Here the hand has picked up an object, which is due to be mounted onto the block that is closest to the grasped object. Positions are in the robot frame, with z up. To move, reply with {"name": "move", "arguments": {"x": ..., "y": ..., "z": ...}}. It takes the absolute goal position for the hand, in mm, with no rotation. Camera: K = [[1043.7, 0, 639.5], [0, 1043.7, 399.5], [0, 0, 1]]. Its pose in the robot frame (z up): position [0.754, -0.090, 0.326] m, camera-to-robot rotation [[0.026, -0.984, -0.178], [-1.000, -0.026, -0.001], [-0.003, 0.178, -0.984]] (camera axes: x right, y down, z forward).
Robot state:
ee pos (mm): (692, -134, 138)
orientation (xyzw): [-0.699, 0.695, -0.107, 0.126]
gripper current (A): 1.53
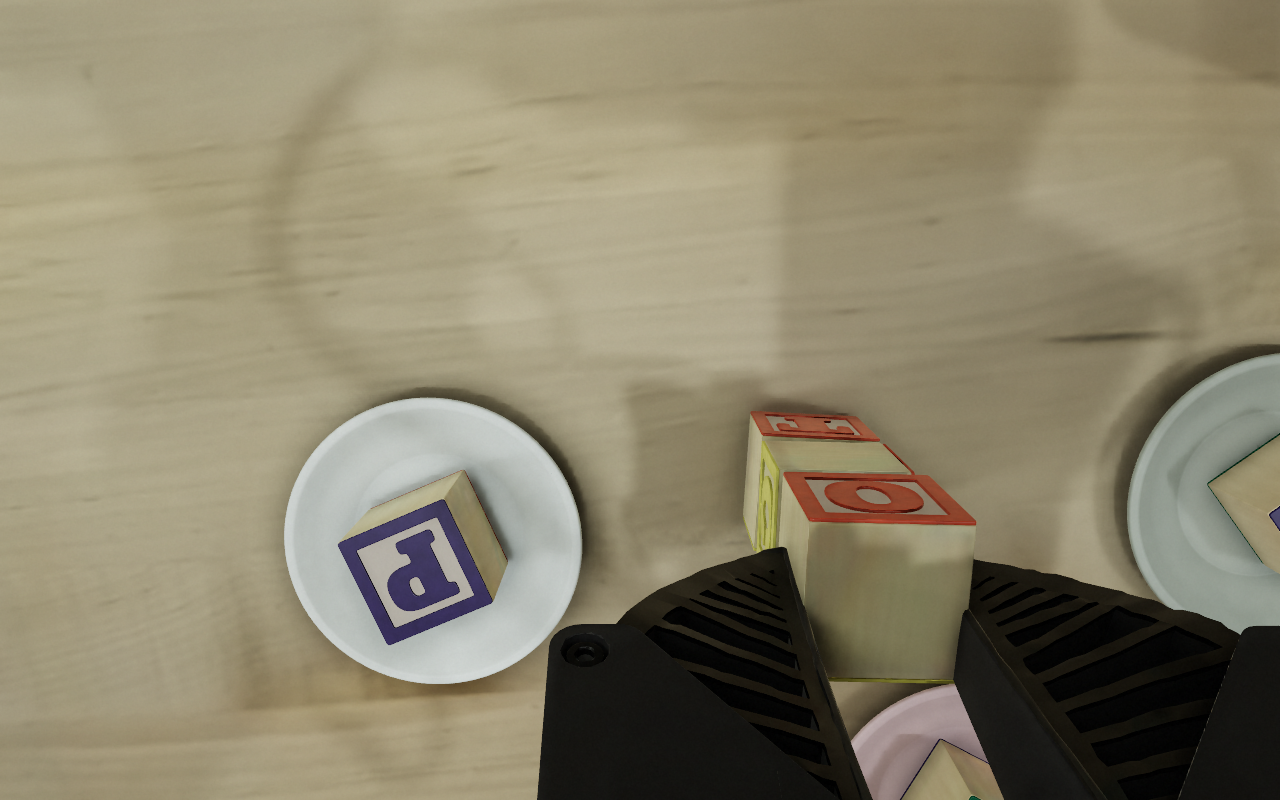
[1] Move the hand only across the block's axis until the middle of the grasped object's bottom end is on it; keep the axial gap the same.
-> {"name": "move", "arguments": {"x": 688, "y": -136, "z": 138}}
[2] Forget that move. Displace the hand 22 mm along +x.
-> {"name": "move", "arguments": {"x": 714, "y": -134, "z": 138}}
